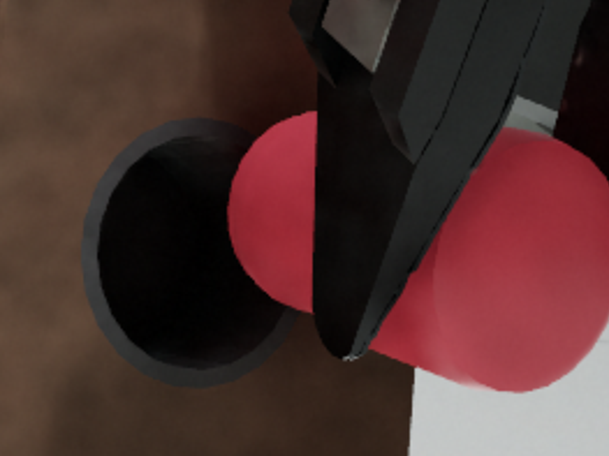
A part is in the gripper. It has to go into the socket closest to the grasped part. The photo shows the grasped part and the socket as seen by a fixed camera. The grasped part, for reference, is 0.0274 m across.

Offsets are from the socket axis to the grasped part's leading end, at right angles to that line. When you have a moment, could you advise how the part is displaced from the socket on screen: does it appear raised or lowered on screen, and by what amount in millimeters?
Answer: Raised, 6 mm

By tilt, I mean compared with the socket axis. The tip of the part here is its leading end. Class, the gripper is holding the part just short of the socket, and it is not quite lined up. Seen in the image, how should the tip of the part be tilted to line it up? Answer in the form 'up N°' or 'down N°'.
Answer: down 9°

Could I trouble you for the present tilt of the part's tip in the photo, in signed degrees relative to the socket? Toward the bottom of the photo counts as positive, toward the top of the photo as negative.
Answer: -9°

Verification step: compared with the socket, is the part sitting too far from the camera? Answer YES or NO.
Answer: YES

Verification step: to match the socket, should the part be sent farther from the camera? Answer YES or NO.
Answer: NO
